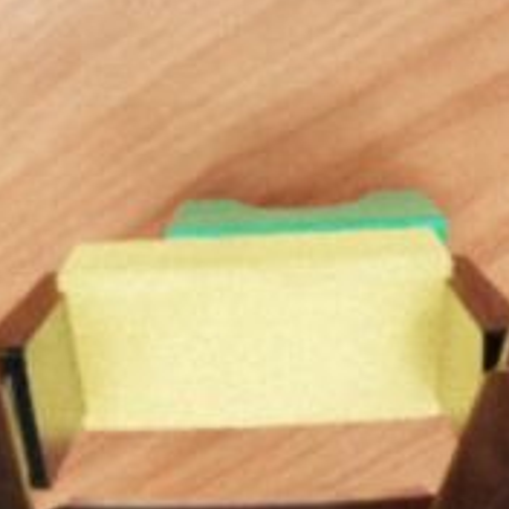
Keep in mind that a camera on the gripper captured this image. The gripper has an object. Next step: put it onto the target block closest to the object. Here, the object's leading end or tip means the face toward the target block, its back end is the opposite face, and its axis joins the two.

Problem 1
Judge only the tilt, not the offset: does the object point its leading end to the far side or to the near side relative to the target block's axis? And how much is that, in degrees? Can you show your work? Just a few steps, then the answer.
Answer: If it were straight, the object would be seen about 21° from end-on
It's seen about 27° from end-on
Its back end leans 27 - 21 = 6° to the far side, so its leading end points to the near side
Answer: near side, 6°

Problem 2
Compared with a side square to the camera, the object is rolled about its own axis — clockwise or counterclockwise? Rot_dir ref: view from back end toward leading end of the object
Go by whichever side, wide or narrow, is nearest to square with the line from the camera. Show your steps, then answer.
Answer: Across its leading end, its midline runs from [85, 317] to [430, 302]
Square to the camera, that would run from [84, 307] to [429, 312]
So it's rolled about 4° counterclockwise
Answer: counterclockwise

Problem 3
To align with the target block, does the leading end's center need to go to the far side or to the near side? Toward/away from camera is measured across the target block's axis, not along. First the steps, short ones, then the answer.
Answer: Leading end at [257, 311], target block at [308, 289]
Gap along the axis ≈ 33.3 mm
Pushed straight on, it lands at [260, 255]
Its miss has a component of 35.3 px to the near side
Scale that way ≈ 4.42 px/mm
Offset = 35.3 / 4.42 = 8.0 mm
Answer: far side

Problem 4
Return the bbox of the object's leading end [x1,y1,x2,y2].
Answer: [74, 224, 433, 386]

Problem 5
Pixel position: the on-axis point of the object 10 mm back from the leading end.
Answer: [256, 338]
